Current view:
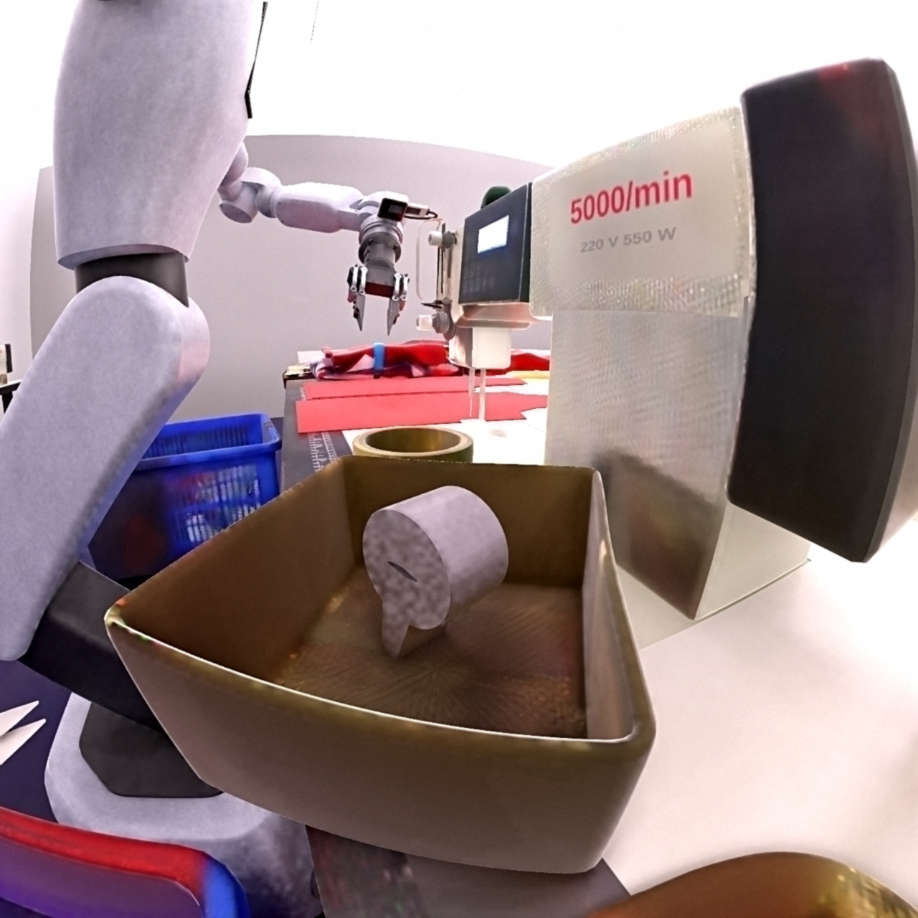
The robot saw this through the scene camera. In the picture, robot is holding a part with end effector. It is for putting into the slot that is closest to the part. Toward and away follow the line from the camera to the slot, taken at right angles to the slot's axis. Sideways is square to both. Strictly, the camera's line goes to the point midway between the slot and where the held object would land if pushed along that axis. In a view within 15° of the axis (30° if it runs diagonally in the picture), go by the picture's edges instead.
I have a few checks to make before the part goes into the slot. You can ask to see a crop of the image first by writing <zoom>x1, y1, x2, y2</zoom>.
<zoom>0, 300, 550, 850</zoom>
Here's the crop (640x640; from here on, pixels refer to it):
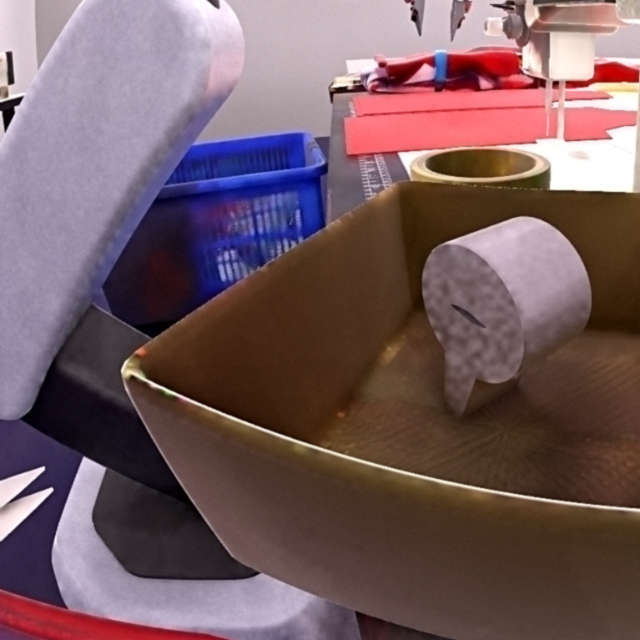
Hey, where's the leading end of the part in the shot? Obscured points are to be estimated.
(48,478)
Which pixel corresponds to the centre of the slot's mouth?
(468,316)
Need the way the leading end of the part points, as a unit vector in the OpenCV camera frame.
[0.56, -0.35, 0.75]
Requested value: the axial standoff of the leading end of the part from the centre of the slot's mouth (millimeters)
109.1
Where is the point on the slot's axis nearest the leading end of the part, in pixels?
(51,491)
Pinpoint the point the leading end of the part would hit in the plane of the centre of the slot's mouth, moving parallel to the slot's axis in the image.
(459,310)
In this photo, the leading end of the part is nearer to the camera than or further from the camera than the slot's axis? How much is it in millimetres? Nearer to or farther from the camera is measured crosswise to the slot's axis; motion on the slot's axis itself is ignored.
2.6 mm further
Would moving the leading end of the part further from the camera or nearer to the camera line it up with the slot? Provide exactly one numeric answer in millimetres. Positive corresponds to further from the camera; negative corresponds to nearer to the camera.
-2.6
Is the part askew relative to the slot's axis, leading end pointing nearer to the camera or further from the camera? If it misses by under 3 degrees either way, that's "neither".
neither
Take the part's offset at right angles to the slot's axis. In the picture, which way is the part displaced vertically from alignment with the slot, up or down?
Up
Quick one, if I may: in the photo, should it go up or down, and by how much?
Down, 2.5 mm
